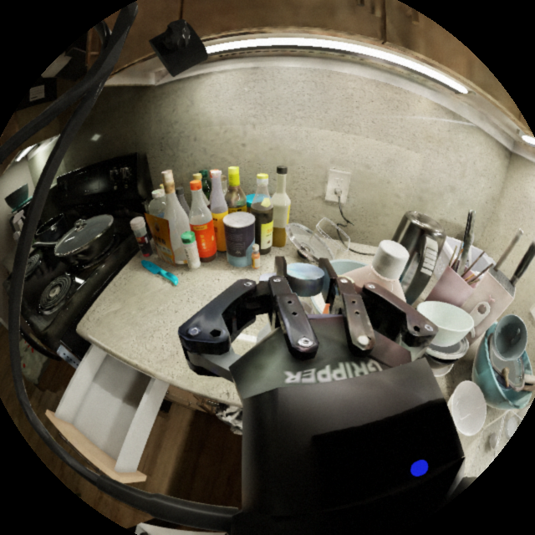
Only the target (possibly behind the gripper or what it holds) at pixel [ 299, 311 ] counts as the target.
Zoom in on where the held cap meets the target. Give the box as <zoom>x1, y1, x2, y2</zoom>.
<zoom>250, 260, 350, 360</zoom>
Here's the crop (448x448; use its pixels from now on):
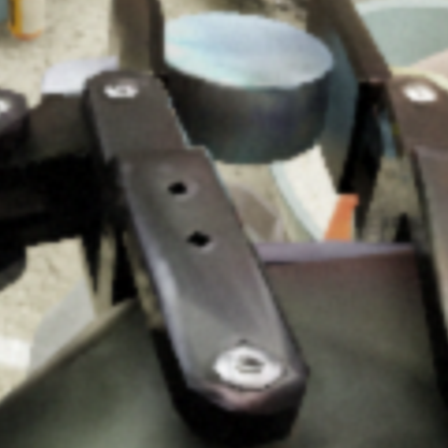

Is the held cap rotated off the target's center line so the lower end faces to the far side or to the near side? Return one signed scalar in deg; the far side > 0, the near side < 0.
-17.6

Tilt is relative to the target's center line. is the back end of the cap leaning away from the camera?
yes

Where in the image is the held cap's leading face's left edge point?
(141, 106)

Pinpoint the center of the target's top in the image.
(221, 228)

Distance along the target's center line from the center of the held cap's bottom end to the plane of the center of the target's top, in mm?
28.4 mm

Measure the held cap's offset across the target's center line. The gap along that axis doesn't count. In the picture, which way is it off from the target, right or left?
left

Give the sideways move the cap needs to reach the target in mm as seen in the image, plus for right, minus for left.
+2.5 mm

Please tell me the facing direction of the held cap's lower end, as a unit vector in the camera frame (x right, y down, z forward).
[-0.05, 0.92, 0.38]

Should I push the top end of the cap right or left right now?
Right

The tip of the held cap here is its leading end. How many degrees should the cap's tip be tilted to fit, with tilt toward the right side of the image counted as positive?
-3.8°

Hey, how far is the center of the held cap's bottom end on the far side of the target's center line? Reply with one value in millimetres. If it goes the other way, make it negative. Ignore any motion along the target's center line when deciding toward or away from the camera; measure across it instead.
+1.8

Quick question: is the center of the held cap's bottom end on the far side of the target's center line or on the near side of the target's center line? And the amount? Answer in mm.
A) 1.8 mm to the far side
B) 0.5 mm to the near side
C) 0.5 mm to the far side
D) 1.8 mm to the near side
A

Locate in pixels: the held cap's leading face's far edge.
(242, 82)

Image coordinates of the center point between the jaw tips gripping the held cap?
(222, 35)

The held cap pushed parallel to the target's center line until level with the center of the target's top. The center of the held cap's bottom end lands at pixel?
(210, 219)
